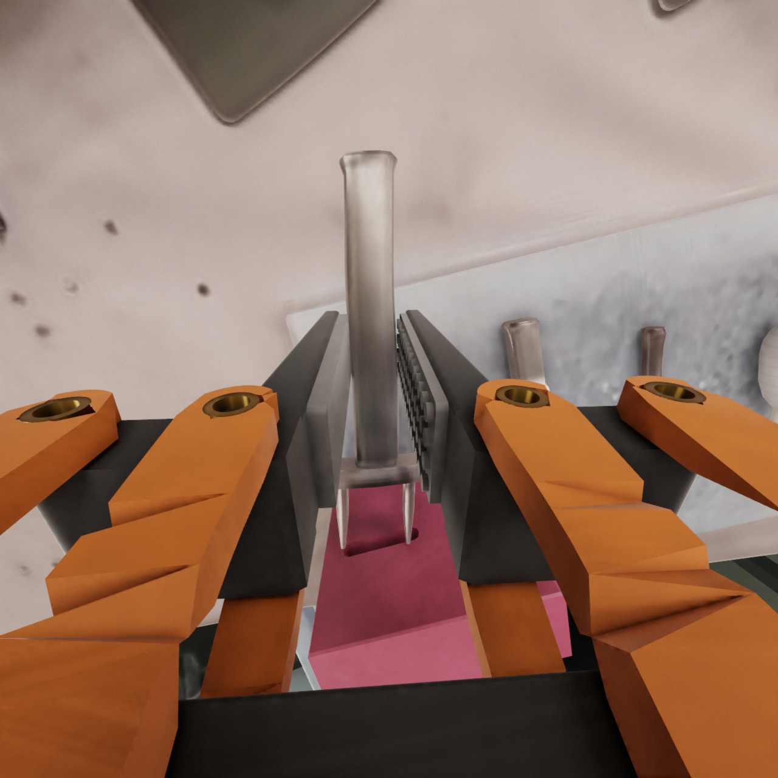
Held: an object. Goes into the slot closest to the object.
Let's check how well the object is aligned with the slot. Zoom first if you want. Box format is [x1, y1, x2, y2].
[180, 200, 560, 580]
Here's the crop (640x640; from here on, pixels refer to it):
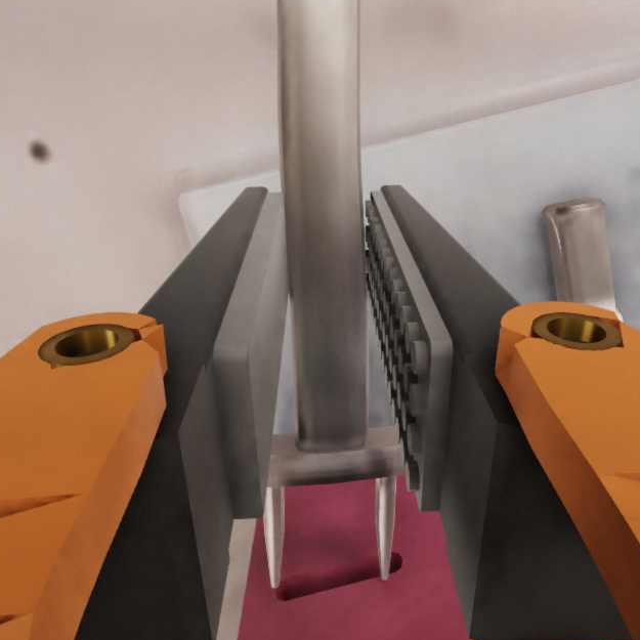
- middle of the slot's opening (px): (338, 575)
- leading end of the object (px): (330, 582)
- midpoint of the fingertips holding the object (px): (325, 245)
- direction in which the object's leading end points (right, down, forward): [0.02, 0.98, 0.20]
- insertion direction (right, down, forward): [0.23, 0.93, 0.28]
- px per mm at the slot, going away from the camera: 3.0
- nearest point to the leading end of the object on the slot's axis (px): (335, 565)
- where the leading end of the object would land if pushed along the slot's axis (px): (333, 592)
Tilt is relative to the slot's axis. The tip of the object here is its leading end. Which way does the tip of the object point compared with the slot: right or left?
Left
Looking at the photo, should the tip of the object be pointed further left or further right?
It should be pointed further right.
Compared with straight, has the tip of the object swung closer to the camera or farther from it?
closer
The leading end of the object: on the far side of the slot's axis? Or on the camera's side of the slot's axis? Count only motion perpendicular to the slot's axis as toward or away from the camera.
camera's side
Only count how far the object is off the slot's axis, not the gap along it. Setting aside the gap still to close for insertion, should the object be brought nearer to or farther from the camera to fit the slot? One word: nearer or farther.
farther
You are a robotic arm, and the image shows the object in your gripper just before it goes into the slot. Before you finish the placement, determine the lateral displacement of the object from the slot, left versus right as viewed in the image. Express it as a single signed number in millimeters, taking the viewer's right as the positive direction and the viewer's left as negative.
-2.3 mm
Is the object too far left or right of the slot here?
left
